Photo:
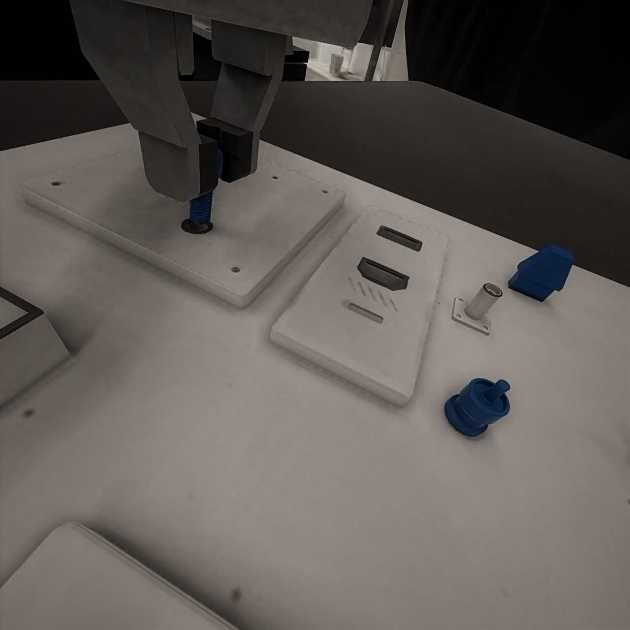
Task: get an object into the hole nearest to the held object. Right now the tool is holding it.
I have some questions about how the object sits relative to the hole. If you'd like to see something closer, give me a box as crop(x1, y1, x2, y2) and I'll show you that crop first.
crop(150, 170, 250, 270)
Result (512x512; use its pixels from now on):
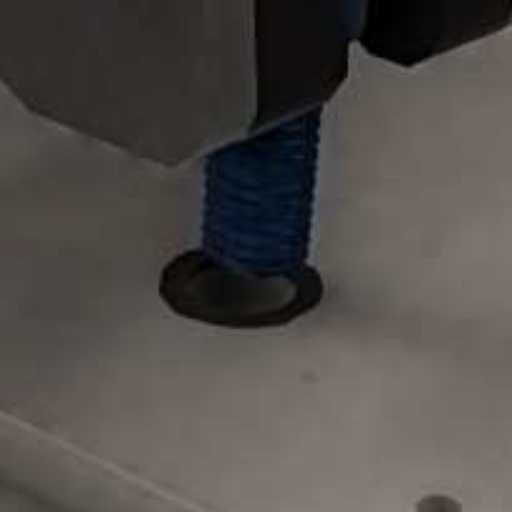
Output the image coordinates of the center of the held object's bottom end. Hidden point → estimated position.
(255, 252)
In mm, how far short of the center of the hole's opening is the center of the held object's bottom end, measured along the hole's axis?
4 mm
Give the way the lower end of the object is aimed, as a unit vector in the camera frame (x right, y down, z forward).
[-0.31, 0.66, 0.68]
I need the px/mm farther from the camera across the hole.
6.7
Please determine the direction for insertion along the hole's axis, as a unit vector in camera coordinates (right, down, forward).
[-0.21, 0.67, 0.71]
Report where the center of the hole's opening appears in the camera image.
(241, 284)
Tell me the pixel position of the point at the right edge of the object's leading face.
(308, 258)
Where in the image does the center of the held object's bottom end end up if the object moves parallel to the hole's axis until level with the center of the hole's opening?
(258, 299)
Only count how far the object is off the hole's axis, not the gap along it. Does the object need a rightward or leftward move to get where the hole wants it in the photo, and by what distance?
Leftward, 1 mm
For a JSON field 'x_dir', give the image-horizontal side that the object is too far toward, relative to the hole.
right
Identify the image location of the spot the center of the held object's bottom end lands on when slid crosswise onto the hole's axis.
(237, 237)
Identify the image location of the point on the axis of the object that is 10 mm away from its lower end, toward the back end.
(262, 139)
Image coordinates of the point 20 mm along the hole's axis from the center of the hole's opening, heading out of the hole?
(223, 51)
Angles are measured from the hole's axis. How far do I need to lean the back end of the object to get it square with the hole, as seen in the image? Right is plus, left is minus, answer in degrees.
-6°
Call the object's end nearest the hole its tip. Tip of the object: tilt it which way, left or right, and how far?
6° to the right
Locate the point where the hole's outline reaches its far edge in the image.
(239, 255)
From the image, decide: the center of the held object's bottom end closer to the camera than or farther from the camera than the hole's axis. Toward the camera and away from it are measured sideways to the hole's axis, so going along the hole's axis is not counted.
closer
